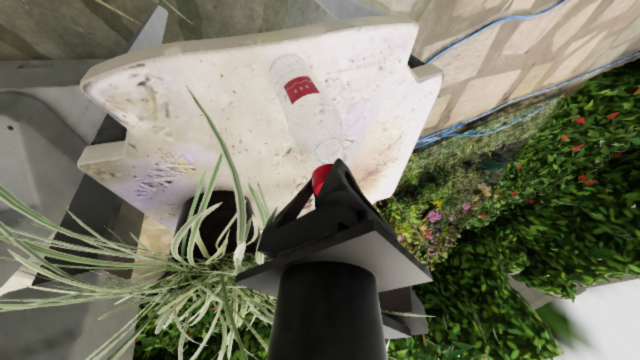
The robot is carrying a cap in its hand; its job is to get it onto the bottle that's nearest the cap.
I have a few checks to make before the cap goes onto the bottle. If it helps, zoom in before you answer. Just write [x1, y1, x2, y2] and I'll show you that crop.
[280, 110, 380, 210]
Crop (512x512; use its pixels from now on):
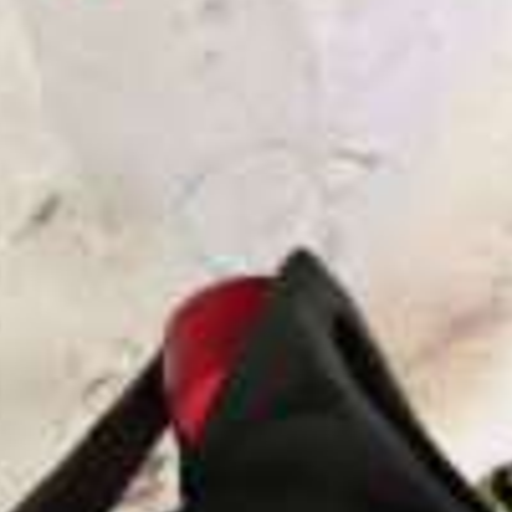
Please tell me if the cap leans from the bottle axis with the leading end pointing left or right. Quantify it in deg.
12.3° right
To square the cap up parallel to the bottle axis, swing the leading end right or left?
Left
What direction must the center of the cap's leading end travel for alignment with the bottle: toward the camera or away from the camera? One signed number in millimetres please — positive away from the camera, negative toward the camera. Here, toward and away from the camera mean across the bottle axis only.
-1
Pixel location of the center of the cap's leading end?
(246, 332)
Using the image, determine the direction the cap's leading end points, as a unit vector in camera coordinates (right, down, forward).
[-0.11, -0.80, 0.60]
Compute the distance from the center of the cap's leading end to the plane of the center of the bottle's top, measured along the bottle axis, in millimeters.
10
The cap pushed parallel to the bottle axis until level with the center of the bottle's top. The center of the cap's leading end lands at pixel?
(227, 294)
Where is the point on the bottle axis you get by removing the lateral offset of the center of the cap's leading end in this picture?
(301, 300)
